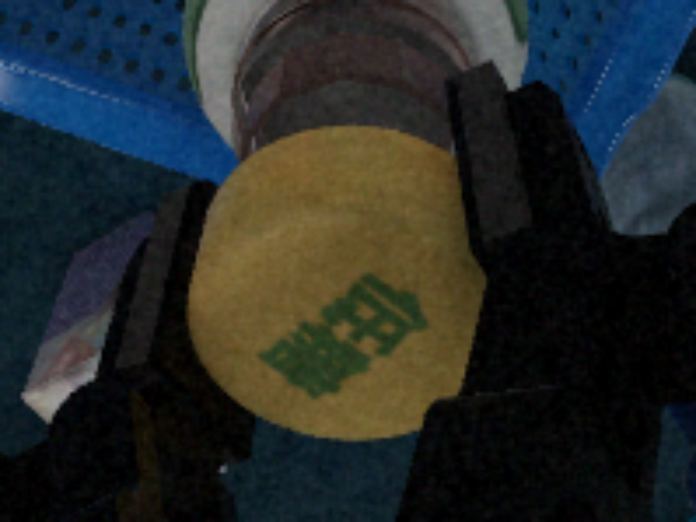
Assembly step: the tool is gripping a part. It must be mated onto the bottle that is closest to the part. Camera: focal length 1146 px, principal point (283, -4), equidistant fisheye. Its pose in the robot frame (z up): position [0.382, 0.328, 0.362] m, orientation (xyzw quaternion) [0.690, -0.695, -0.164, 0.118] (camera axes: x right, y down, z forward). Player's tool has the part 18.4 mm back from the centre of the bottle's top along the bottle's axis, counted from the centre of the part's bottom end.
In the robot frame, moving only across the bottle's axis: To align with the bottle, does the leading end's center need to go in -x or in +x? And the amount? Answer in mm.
0.6 mm +x
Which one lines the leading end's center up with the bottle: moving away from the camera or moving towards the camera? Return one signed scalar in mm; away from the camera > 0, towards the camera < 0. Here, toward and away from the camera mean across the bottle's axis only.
-0.6
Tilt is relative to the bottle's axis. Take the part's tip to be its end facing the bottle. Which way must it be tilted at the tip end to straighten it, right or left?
left
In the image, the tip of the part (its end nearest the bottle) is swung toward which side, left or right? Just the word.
right
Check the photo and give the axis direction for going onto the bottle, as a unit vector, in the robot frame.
[0.00, 0.00, -1.00]
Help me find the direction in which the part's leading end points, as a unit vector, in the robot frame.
[0.04, -0.04, -1.00]
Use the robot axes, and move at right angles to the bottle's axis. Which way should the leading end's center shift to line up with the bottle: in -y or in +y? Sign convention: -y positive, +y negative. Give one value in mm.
-0.2
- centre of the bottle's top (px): (354, 176)
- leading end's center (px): (354, 252)
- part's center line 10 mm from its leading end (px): (350, 301)
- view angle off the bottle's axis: 32°
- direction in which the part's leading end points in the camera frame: [0.10, -0.43, 0.90]
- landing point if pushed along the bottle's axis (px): (355, 179)
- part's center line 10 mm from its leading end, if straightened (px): (353, 298)
